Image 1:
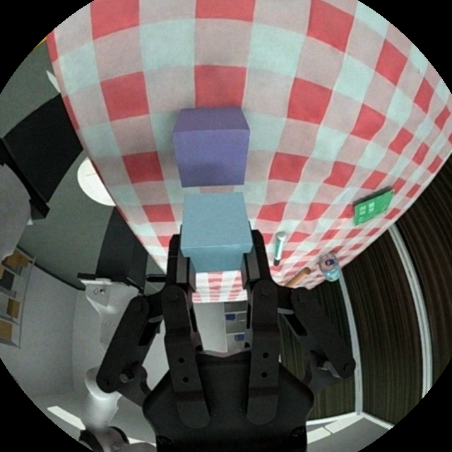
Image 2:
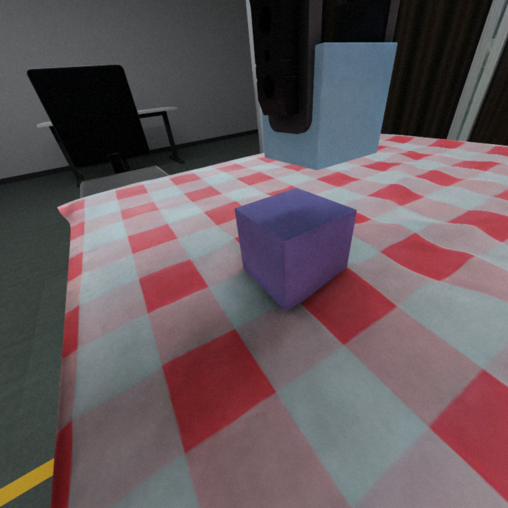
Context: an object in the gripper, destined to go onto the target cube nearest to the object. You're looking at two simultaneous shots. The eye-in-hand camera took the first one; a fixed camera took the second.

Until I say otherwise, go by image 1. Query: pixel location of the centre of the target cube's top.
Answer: [211, 161]

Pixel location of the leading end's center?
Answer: [214, 211]

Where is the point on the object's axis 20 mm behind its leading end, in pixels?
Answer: [216, 237]

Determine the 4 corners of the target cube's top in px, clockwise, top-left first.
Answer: [170, 132], [251, 129], [244, 185], [181, 188]

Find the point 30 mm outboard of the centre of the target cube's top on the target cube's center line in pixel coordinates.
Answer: [212, 190]

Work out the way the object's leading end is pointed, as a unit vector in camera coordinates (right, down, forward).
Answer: [-0.08, -0.82, 0.56]

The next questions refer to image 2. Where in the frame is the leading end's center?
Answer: [317, 155]

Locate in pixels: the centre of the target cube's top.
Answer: [291, 208]

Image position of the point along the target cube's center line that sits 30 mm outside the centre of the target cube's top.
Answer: [291, 154]

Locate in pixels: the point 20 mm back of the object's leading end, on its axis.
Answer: [320, 103]

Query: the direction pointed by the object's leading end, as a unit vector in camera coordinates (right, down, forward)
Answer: [0.09, 0.83, 0.56]

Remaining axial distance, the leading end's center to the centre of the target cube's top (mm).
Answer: 31.8 mm

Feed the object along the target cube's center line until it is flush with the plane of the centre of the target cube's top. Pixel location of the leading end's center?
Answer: [313, 218]

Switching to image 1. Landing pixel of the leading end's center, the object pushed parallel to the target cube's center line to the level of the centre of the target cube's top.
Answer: [213, 179]

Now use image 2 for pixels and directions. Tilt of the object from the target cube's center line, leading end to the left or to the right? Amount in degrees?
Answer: 0°

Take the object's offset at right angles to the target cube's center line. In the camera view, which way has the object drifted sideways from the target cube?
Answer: To the right

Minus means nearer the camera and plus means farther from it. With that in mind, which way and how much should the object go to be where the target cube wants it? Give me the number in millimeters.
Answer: +12.7 mm
